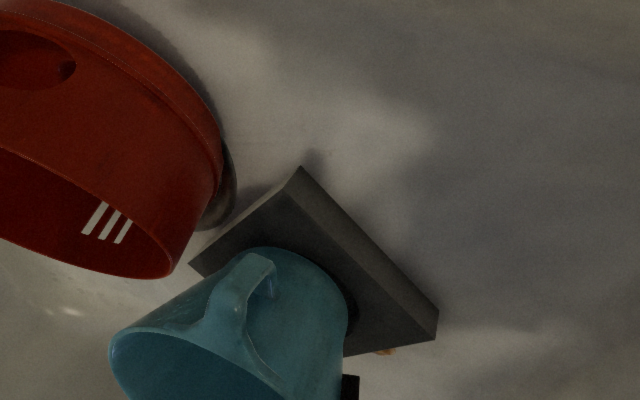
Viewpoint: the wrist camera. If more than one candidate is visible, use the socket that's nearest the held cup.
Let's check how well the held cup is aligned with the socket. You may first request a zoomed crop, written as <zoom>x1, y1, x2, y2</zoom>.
<zoom>130, 70, 460, 400</zoom>
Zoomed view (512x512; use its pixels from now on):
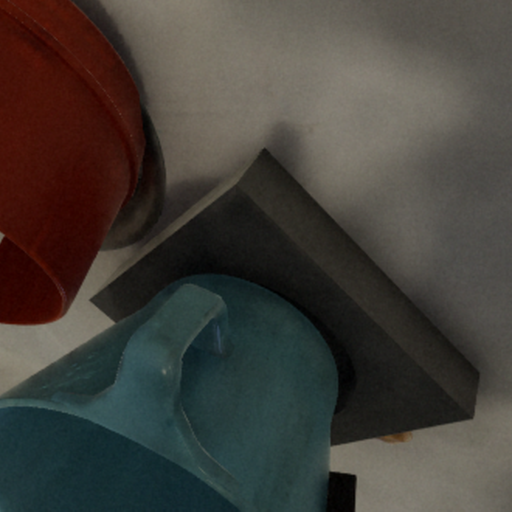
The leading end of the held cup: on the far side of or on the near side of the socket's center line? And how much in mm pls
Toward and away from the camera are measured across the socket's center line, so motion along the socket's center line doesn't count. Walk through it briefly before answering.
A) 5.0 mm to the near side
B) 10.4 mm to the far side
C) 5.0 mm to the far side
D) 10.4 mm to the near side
Leading end at [244, 350], socket at [255, 353]
Gap along the axis ≈ 4.3 mm
Pushed straight in, it lands at [249, 341]
Its miss has a component of 7.8 px to the near side
Scale that way ≈ 1.57 px/mm
Offset = 7.8 / 1.57 = 5.0 mm
Answer: A
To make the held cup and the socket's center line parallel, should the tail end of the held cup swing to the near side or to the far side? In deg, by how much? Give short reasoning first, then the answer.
Leading end at [244, 350]
50 mm back along its center line: [164, 486]
If it were straight, that would be at [164, 494]
The difference has a component of 6.2 px to the near side
At about 1.25 px/mm, that's 6.2 / 1.25 = 5.0 mm
Its tail end leans asin(5.0 / 50) = 6° that way, so its leading end points to the far side
Answer: Far side, 6°
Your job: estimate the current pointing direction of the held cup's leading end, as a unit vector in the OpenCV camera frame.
[0.35, -0.50, 0.79]
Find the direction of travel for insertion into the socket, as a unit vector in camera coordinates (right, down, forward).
[0.36, -0.58, 0.73]
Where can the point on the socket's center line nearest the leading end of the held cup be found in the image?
[250, 363]
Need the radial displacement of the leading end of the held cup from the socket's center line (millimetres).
6.3 mm
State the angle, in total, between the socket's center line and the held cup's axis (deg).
6°
